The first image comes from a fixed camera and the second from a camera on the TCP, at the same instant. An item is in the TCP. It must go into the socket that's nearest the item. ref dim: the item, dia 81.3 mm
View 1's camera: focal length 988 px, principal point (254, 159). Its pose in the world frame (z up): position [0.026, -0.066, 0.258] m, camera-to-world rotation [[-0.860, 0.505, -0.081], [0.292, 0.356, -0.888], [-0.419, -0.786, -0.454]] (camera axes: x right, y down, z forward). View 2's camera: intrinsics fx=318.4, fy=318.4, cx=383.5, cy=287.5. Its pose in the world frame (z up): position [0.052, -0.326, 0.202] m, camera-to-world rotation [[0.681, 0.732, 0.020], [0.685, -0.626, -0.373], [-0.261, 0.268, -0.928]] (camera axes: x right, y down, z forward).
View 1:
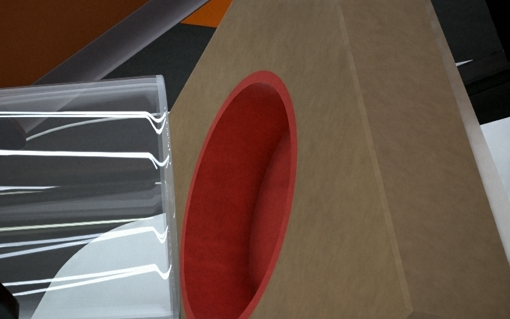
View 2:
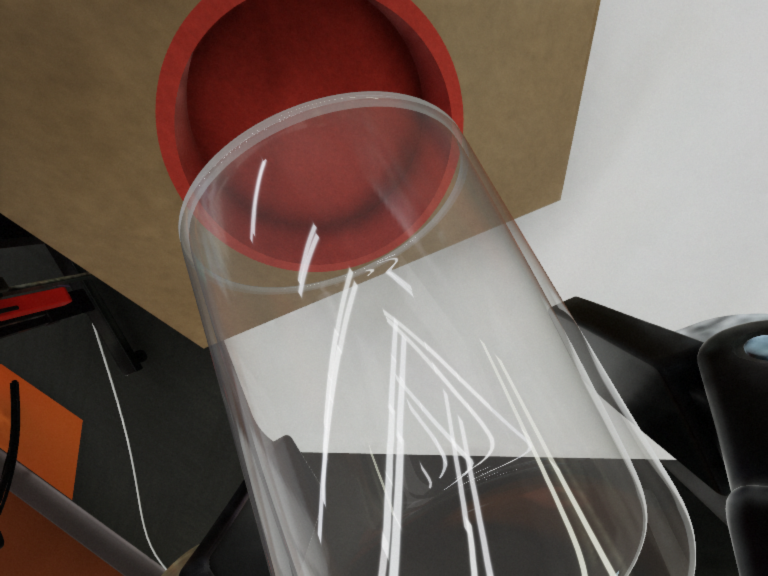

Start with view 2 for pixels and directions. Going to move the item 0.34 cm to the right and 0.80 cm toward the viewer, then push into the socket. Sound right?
No. Tilt the item's tail end 3 degrees to the left and 23 degrees toward the viewer, pivoting on its leading end. Then make that move, and push it straight in.
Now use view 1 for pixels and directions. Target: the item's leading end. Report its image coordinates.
(171, 198)
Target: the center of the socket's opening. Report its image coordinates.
(232, 204)
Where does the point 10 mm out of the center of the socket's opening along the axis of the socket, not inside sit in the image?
(204, 198)
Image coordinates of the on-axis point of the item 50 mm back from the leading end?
(17, 209)
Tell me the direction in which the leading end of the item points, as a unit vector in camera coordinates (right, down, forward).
[0.99, -0.07, 0.11]
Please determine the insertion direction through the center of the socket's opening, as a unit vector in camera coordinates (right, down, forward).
[0.90, 0.22, 0.38]
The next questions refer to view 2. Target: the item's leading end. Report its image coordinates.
(338, 220)
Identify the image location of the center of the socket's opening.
(330, 165)
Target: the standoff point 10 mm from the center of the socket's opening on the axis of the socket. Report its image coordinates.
(336, 180)
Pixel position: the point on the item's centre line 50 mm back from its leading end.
(408, 382)
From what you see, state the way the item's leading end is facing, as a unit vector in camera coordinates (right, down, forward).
[-0.39, -0.87, 0.30]
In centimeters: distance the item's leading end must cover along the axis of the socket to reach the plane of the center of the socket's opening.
1.81 cm
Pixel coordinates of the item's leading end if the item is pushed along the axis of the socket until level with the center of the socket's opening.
(328, 190)
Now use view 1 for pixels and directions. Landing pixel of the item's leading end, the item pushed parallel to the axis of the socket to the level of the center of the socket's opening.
(221, 209)
